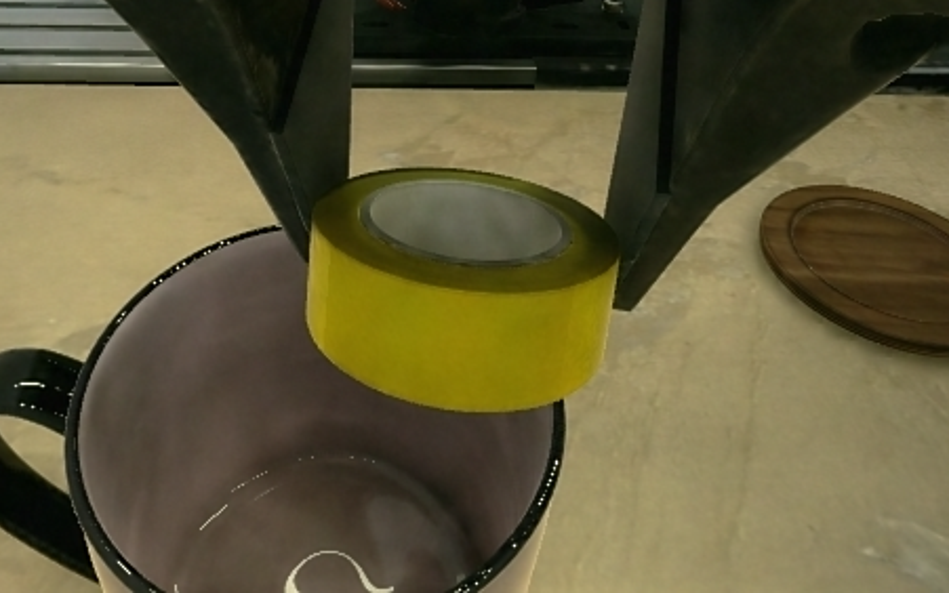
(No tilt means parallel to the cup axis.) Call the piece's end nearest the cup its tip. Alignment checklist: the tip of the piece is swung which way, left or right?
left
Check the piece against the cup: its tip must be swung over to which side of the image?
Right
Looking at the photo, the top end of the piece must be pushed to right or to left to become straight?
left
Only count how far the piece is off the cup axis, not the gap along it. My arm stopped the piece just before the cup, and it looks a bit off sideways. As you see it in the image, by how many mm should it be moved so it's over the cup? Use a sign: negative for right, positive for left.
+22.5 mm
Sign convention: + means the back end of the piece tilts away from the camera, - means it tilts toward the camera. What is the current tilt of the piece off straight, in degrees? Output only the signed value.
+17
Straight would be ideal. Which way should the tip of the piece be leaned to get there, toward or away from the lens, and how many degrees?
Away from the lens, 17°
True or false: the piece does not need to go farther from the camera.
False
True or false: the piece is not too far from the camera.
True
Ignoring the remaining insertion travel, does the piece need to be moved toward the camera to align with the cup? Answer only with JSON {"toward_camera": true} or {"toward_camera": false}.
{"toward_camera": false}
